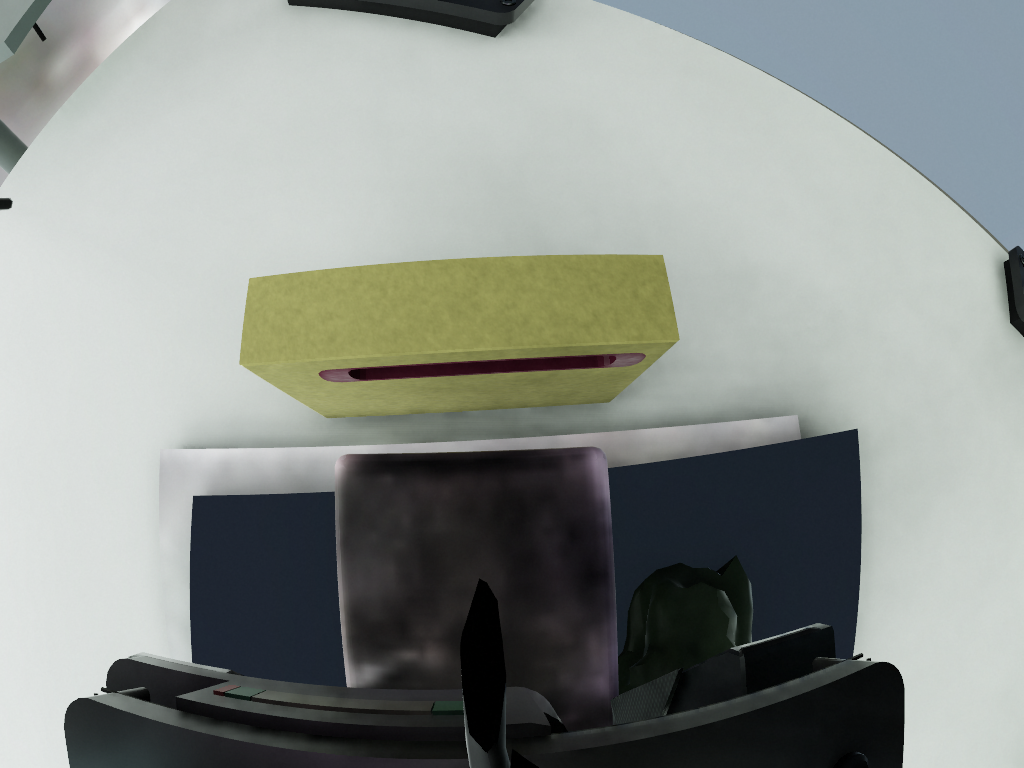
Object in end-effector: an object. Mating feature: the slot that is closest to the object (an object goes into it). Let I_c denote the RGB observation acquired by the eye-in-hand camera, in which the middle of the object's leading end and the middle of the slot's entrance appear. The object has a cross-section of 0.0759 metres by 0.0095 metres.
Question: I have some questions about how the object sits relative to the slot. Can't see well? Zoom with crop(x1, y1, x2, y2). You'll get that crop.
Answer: crop(100, 90, 640, 630)
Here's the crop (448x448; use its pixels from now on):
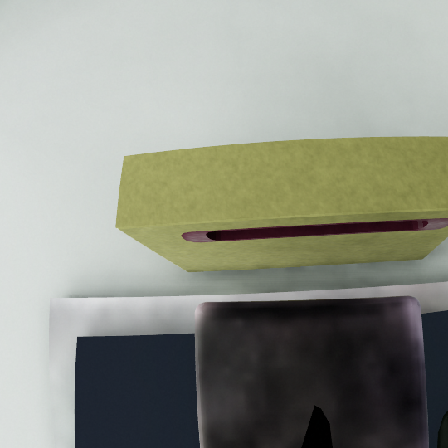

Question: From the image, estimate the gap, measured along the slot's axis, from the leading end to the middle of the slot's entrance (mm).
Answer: 23.8

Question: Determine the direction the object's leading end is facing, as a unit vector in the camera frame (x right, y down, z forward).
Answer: [-0.05, -0.97, 0.25]

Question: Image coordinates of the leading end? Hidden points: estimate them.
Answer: (306, 299)

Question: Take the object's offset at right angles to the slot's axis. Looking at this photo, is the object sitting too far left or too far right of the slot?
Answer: It's sitting too far left.

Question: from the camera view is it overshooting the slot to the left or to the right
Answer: to the left

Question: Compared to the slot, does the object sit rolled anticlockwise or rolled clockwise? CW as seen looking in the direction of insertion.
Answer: clockwise

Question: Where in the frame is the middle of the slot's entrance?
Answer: (317, 230)

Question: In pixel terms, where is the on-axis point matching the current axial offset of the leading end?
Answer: (321, 299)

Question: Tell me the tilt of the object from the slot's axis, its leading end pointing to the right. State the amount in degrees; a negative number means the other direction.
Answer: 1.1

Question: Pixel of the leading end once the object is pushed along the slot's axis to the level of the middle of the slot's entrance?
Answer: (303, 230)

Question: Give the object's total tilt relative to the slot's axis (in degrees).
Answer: 1.1
